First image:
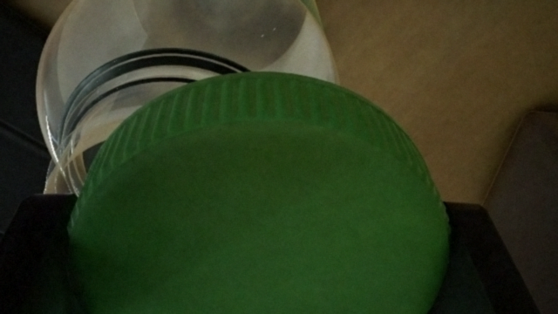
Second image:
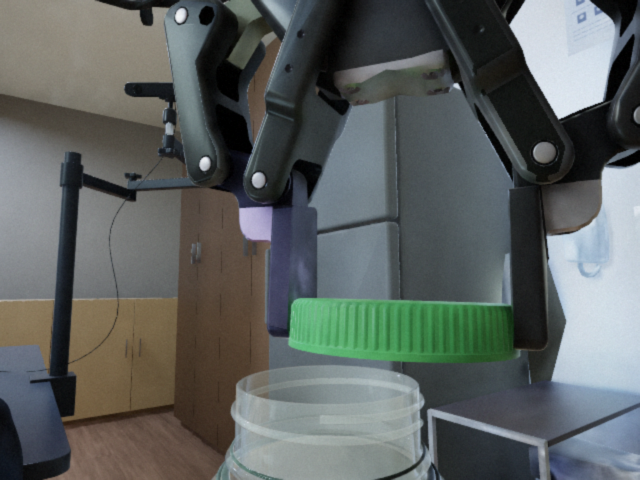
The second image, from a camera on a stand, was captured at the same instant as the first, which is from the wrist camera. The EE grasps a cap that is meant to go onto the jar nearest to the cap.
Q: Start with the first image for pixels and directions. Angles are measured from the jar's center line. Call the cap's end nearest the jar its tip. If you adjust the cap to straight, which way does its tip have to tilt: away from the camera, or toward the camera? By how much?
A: Toward the camera, 2 degrees
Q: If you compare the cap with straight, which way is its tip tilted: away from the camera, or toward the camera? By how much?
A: Away from the camera, 2 degrees
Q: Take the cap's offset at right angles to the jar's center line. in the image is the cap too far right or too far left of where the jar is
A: too far right
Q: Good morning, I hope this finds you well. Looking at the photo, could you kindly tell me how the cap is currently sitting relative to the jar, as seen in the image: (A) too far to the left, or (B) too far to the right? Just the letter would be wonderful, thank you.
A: B
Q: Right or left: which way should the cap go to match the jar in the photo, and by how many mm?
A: Left, 17 mm
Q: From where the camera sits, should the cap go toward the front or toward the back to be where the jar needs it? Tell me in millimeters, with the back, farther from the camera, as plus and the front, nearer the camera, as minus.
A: +10 mm
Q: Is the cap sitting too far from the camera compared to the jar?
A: No
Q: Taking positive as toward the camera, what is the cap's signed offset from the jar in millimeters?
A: +10 mm
